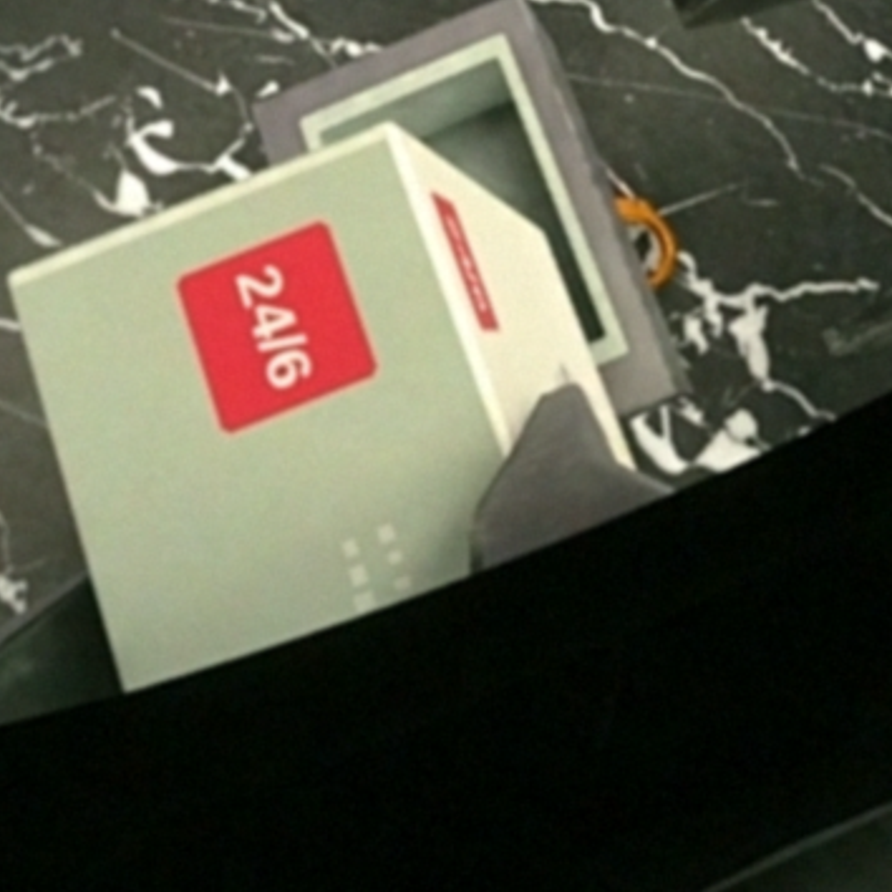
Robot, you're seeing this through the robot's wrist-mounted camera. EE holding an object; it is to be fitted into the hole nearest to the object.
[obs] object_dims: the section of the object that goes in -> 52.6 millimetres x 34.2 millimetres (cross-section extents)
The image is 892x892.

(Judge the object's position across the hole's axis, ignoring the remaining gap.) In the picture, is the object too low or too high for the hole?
It's too low in the picture.
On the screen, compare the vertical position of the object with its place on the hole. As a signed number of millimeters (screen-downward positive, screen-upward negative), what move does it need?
-31.3 mm
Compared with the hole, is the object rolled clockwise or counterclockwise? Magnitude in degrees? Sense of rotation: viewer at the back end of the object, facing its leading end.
0°
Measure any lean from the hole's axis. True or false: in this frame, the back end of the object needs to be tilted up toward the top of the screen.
True
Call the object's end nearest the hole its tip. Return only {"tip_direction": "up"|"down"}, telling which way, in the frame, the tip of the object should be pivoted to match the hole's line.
{"tip_direction": "down"}
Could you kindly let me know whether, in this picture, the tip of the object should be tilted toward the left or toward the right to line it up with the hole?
The tip should be tilted toward the right.
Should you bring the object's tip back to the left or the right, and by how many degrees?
The right, 5°
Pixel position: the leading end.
(504, 411)
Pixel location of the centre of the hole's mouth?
(456, 230)
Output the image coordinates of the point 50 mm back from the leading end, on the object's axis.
(449, 438)
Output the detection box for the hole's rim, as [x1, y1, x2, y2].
[317, 54, 607, 418]
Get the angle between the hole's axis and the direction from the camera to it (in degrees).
17°
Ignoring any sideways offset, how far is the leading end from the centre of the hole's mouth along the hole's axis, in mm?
3.8 mm
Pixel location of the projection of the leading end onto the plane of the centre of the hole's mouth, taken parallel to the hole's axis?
(509, 411)
